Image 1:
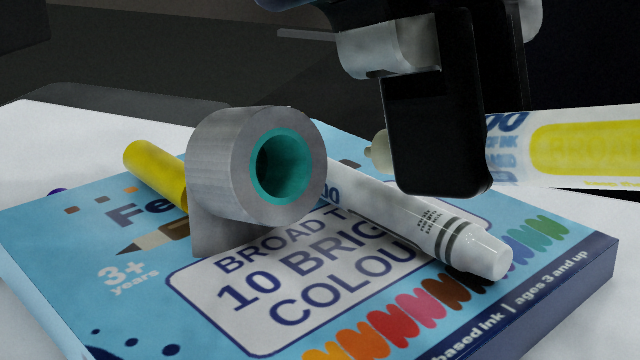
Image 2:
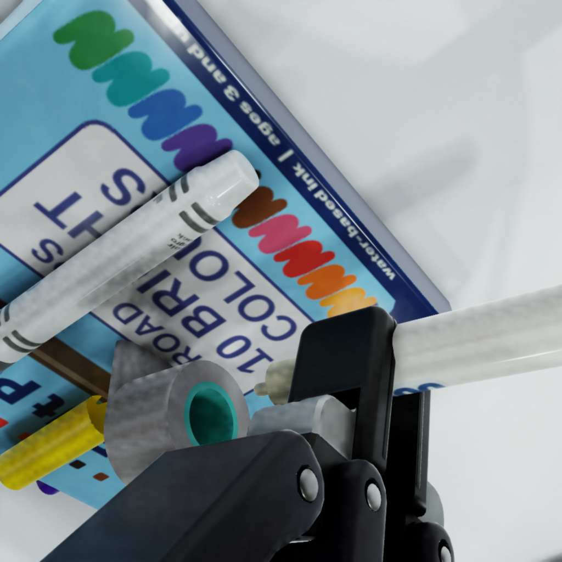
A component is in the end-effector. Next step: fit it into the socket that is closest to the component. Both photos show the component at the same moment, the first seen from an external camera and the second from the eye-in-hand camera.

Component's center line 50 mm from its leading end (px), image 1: (538, 149)

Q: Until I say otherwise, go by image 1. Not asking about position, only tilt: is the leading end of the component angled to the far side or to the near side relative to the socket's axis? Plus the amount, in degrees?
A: Far side, 1.4°
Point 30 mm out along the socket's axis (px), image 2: (298, 398)
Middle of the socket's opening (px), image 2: (212, 420)
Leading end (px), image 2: (255, 390)
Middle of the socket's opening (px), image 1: (282, 166)
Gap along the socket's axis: 0.0242 m
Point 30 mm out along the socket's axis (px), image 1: (354, 171)
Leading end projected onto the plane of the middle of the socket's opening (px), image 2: (185, 409)
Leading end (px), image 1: (365, 152)
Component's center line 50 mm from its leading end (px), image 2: (439, 350)

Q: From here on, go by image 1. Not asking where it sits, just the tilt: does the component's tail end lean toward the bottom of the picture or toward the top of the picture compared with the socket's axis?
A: Up

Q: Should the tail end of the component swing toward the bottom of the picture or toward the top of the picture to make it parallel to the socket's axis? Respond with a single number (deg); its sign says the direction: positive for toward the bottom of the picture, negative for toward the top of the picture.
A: 1.8
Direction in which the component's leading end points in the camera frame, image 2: [-0.79, 0.26, 0.55]

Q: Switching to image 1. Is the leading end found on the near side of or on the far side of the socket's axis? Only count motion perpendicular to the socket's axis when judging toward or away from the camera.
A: Far side

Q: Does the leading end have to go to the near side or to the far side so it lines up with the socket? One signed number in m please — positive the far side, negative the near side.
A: -0.0091
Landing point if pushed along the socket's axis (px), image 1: (307, 150)
